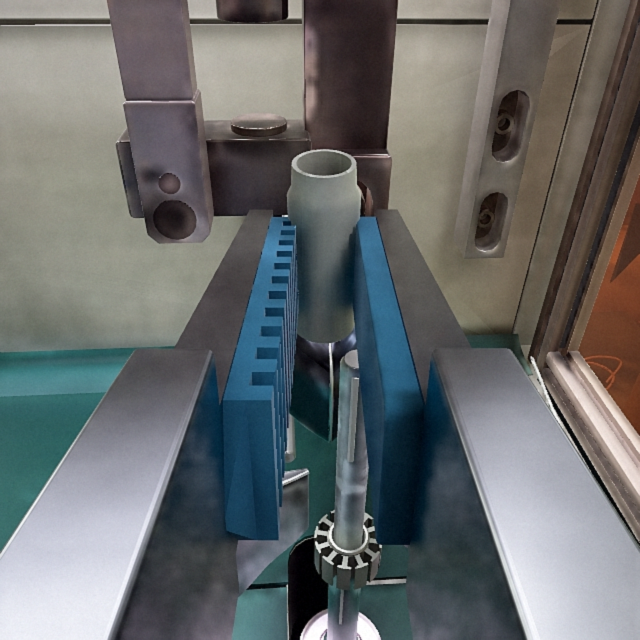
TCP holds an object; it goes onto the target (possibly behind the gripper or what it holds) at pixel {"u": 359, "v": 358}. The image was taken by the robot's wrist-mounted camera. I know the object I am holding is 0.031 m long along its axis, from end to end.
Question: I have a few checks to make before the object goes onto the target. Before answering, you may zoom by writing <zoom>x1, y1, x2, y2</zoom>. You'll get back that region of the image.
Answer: <zoom>180, 80, 520, 420</zoom>
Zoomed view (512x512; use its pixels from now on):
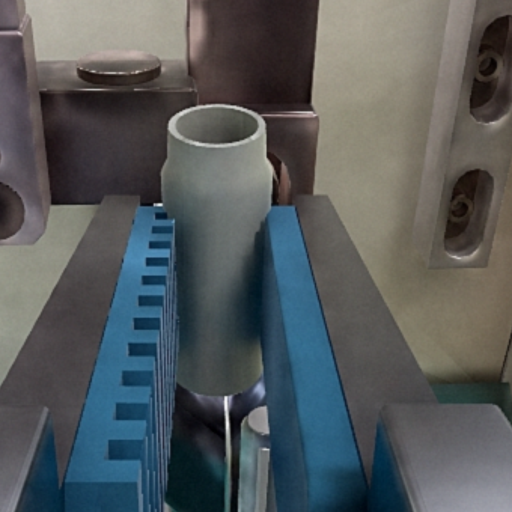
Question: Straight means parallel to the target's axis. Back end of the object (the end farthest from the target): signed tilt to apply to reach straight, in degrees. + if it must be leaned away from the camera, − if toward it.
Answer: 6°
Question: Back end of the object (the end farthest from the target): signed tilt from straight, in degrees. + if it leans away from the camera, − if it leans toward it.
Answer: -6°
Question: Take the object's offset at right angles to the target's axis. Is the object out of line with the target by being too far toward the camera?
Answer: Yes
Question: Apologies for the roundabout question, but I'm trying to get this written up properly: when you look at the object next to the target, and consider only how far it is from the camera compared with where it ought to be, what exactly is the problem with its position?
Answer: It's too close to the camera
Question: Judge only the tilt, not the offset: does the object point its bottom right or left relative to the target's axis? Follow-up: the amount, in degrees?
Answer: 0 degrees
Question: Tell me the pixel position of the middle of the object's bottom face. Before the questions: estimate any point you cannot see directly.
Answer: (216, 367)
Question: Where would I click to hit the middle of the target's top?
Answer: (269, 419)
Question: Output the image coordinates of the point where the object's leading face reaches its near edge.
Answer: (213, 399)
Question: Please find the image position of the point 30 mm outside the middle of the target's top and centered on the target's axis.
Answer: (283, 207)
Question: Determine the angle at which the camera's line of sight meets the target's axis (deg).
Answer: 51 degrees
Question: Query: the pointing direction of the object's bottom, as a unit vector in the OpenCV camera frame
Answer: [0.00, 0.76, 0.65]
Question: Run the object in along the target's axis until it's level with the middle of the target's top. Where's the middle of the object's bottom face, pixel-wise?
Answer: (215, 441)
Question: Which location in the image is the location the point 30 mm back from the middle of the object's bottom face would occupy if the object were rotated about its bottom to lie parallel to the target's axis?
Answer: (220, 118)
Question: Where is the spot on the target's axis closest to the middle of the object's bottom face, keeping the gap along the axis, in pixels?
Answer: (274, 346)
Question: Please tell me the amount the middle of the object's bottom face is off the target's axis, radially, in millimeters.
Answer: 8 mm
